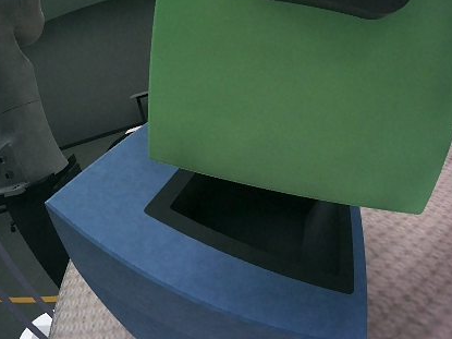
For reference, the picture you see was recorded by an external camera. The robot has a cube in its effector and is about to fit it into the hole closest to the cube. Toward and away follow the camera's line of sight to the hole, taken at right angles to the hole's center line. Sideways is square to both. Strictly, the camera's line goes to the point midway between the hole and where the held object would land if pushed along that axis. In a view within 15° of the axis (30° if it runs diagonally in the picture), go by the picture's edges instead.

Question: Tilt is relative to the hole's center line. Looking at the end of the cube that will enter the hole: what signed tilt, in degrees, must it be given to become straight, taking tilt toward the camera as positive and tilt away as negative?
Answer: -7°
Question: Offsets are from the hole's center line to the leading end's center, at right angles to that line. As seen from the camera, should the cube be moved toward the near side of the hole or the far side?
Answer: far
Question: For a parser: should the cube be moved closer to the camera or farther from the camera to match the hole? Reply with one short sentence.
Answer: It should be moved farther from the camera.
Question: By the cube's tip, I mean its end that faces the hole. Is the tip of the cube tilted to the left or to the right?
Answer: The tip is tilted to the right.
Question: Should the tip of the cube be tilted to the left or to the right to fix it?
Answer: The tip should be tilted to the left.
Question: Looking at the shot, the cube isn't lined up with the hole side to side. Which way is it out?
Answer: Left
